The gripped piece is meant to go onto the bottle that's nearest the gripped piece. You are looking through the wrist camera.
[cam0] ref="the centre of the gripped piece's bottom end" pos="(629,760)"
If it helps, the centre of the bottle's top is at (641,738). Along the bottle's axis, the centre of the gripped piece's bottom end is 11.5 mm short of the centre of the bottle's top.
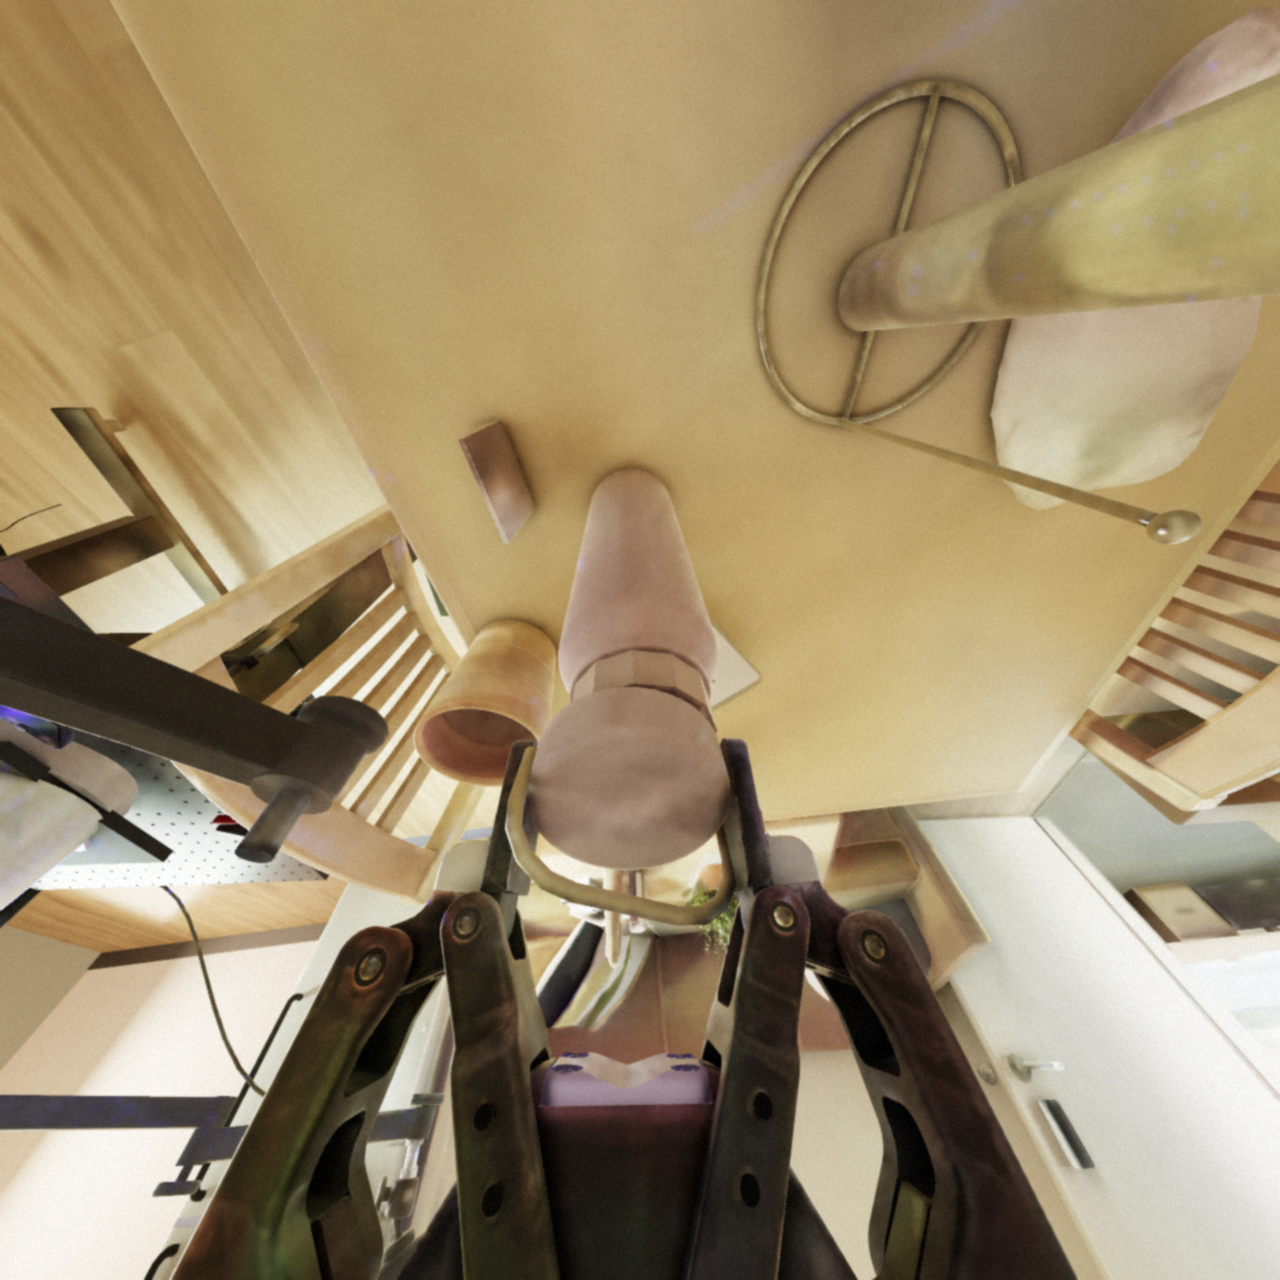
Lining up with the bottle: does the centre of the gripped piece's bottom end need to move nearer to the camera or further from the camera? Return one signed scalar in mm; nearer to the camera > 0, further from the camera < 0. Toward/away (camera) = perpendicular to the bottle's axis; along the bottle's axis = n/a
-2.9
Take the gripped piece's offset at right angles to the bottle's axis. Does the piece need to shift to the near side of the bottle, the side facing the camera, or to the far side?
far
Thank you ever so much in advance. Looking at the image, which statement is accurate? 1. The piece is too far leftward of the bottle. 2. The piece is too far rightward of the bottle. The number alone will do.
1
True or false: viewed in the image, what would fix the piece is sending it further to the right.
True
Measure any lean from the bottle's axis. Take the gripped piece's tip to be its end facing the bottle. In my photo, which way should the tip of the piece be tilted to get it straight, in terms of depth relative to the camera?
Toward the camera
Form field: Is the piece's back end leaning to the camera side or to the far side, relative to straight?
The back end leans 9° to the camera side.
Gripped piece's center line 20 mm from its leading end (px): (628,813)
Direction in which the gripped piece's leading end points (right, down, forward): [-0.02, -0.47, 0.88]
